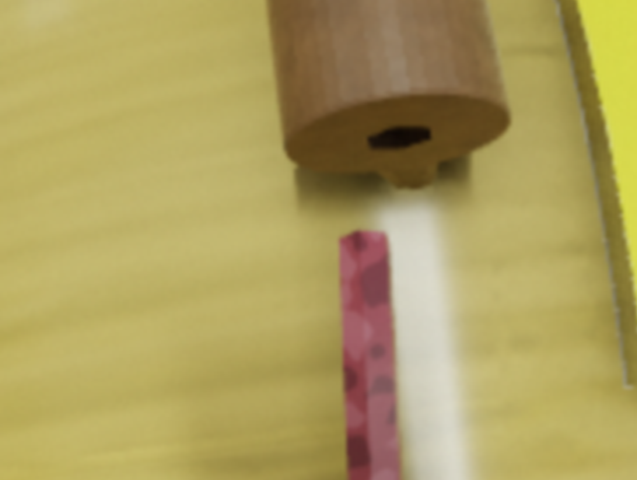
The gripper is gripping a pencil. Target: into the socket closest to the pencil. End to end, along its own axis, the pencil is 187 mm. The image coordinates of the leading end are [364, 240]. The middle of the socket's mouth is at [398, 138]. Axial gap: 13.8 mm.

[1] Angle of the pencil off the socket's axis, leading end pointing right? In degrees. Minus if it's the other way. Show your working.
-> Leading end at [364, 240]
30 mm back along its center line: [375, 467]
If it were straight, that would be at [397, 464]
The difference has a component of 19.5 px left
At about 7.84 px/mm, that's 19.5 / 7.84 = 2.5 mm
Its rear end leans asin(2.5 / 30) = 5° that way, so its leading end points right
Final answer: +5
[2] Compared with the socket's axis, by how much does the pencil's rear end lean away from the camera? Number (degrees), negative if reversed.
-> -14
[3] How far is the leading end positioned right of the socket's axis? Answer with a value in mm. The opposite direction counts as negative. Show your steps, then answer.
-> Leading end at [364, 240], socket at [398, 138]
Gap along the axis ≈ 13.8 mm
Pushed straight in, it lands at [350, 144]
Its miss has a component of 48.3 px left
Scale that way ≈ 7.46 px/mm
Offset = 48.3 / 7.46 = 6.5 mm
Final answer: -6.5
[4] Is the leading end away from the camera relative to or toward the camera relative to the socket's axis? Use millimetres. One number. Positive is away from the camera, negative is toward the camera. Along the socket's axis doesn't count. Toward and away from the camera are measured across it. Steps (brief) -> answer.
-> Leading end at [364, 240], socket at [398, 138]
Gap along the axis ≈ 13.8 mm
Pushed straight in, it lands at [350, 144]
Its miss has a component of 1.1 px toward the camera
Scale that way ≈ 2.36 px/mm
Offset = 1.1 / 2.36 = 0.5 mm
Final answer: -0.5
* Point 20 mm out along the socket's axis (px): [420, 279]
